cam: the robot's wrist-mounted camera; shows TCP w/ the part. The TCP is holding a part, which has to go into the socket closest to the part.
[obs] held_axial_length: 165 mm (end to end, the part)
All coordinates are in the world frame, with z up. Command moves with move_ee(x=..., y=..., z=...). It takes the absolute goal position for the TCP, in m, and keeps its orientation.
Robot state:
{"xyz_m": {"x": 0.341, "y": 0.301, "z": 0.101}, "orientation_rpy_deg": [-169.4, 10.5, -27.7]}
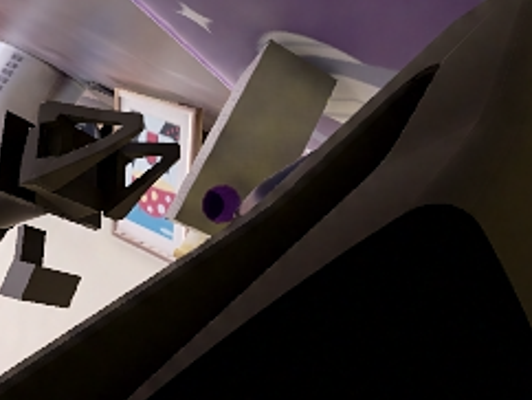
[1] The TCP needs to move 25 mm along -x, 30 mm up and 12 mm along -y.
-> move_ee(x=0.316, y=0.289, z=0.131)
